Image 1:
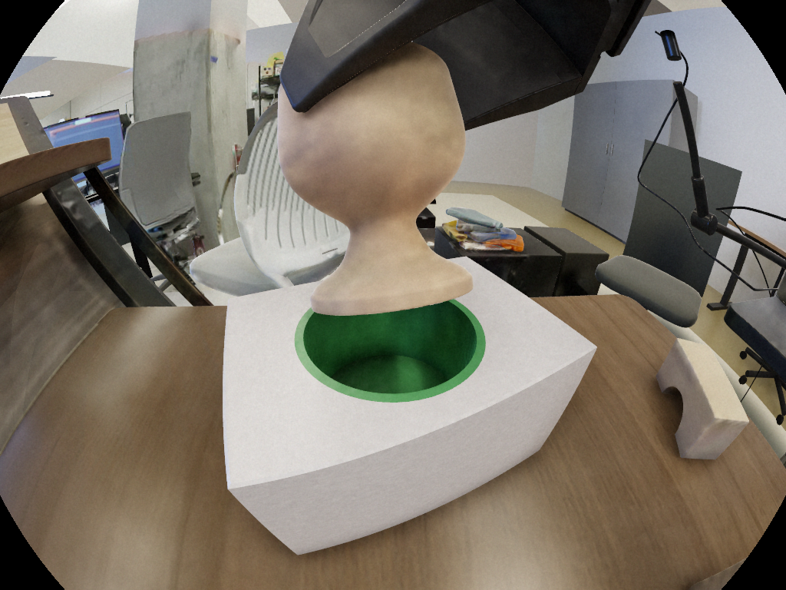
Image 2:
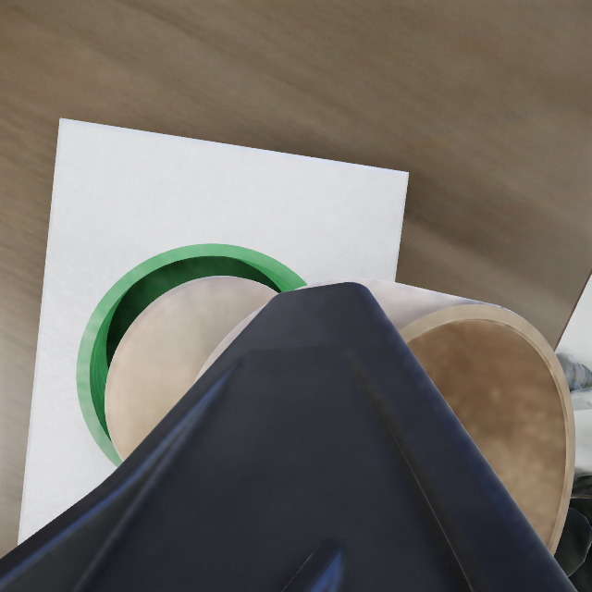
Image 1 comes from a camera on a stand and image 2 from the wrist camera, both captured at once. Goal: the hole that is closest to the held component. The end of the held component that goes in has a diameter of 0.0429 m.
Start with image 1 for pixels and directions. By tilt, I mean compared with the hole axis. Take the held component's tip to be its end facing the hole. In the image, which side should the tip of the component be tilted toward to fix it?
Left
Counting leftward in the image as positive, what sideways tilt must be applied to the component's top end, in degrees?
-9°
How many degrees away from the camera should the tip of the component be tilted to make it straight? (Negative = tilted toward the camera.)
22°
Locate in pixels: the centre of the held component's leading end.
[392, 296]
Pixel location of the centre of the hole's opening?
[390, 327]
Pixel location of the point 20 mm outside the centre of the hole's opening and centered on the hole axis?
[391, 259]
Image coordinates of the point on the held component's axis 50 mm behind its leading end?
[366, 111]
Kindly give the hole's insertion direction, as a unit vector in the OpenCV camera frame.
[-0.02, 0.87, 0.50]
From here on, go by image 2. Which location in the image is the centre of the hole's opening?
[213, 373]
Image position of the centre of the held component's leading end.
[215, 386]
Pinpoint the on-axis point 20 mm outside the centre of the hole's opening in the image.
[221, 397]
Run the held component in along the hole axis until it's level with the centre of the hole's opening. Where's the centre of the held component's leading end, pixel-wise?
[212, 375]
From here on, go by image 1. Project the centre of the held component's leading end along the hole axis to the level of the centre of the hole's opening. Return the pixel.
[391, 328]
